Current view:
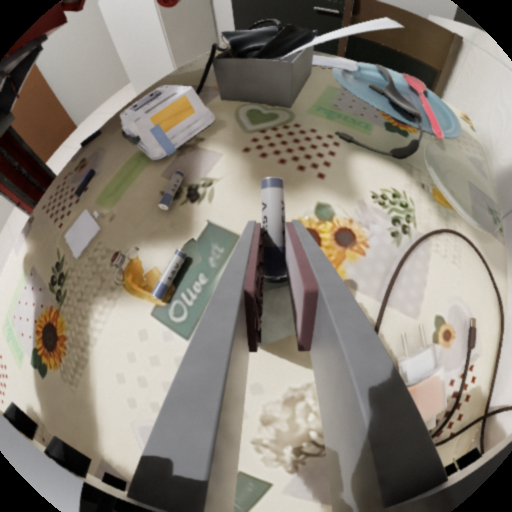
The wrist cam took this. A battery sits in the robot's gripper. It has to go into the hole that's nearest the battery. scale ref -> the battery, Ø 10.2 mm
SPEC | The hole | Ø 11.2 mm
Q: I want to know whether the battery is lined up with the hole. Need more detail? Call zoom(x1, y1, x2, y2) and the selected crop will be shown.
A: zoom(190, 180, 330, 320)
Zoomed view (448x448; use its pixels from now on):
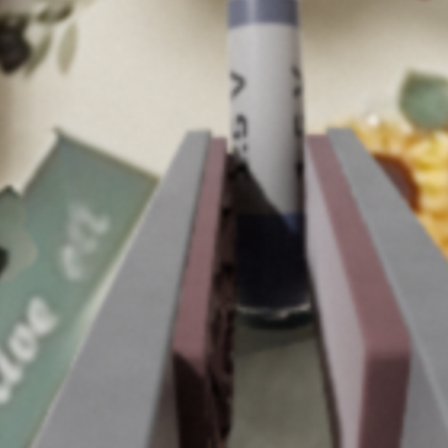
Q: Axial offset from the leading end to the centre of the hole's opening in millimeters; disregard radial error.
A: 1 mm
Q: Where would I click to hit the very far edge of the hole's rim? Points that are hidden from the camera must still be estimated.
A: [274, 307]
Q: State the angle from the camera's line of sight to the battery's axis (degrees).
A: 81
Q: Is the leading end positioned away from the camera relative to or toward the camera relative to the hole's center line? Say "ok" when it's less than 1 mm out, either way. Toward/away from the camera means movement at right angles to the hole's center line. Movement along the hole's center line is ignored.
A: Toward
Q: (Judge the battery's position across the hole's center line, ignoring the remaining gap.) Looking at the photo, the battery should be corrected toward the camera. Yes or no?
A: No
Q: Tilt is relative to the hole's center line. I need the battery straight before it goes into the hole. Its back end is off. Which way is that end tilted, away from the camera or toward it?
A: Away from the camera.
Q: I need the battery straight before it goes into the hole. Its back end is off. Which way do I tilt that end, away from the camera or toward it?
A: Toward the camera.
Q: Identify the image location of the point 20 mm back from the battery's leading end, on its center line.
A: [269, 170]
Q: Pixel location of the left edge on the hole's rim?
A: [235, 318]
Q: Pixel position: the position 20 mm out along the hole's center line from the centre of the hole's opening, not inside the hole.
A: [272, 177]
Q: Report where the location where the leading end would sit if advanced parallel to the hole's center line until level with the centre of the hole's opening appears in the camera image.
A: [273, 325]
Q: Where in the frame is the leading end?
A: [273, 316]
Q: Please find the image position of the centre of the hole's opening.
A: [275, 318]
